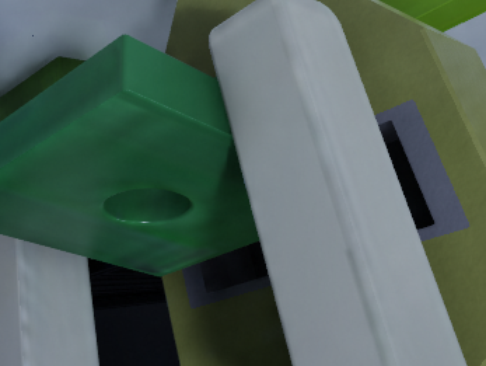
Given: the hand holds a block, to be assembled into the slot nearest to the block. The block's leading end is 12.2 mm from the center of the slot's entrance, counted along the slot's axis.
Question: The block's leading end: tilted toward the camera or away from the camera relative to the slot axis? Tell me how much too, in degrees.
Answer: toward, 7°
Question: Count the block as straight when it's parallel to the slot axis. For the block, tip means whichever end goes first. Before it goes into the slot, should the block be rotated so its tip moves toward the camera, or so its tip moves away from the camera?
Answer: It should be rotated so its tip moves away from the camera.
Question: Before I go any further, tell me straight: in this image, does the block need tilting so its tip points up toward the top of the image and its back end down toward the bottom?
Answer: Yes
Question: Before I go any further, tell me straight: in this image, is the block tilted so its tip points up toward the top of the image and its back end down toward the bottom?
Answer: No
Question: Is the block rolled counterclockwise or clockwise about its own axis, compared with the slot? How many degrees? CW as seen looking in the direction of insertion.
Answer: 0°
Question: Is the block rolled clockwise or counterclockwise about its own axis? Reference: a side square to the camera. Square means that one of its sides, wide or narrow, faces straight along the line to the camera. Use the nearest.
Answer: counterclockwise
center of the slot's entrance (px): (292, 213)
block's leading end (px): (248, 197)
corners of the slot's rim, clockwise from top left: (185, 205), (391, 119), (435, 224), (206, 294)
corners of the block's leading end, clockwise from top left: (158, 195), (350, 104), (374, 200), (160, 278)
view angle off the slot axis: 32°
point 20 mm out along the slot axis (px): (240, 216)
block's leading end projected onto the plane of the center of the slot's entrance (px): (279, 196)
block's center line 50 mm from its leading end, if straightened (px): (74, 201)
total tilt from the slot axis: 17°
